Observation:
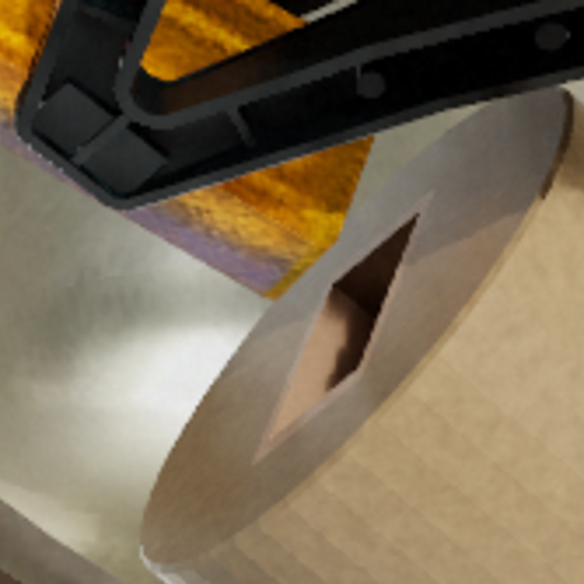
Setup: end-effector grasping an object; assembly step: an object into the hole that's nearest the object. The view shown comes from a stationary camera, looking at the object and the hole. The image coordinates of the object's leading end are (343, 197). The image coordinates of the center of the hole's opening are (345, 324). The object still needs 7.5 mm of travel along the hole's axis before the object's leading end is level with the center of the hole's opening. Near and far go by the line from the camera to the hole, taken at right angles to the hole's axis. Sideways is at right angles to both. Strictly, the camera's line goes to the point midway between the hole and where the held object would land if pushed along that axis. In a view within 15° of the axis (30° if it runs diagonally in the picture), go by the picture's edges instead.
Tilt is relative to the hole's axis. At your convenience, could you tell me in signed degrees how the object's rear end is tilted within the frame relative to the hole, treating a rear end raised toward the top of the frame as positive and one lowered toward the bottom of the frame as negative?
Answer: -8°
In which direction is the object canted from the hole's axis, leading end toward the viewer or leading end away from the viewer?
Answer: toward
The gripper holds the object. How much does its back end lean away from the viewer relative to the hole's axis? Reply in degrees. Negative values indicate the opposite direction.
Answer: 3
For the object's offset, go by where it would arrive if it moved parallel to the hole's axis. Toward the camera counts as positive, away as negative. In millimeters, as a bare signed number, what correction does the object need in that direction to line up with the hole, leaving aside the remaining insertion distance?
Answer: 4.2
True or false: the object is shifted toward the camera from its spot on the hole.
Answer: False
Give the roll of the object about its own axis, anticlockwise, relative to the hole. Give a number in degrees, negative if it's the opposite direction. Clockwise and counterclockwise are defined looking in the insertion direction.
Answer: -14
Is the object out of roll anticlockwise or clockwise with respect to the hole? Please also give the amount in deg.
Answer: clockwise, 14°
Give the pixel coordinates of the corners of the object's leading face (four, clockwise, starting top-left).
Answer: (406, 88), (333, 253), (280, 306), (353, 144)
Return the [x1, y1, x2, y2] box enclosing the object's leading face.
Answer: [280, 88, 406, 306]
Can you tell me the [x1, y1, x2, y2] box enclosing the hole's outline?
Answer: [267, 210, 420, 441]
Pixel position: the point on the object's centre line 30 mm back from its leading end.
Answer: (82, 34)
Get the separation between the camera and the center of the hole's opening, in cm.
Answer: 37.2 cm
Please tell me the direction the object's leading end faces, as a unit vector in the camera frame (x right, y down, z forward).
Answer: [0.86, 0.51, 0.11]
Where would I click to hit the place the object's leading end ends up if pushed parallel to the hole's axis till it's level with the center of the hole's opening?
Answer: (399, 245)
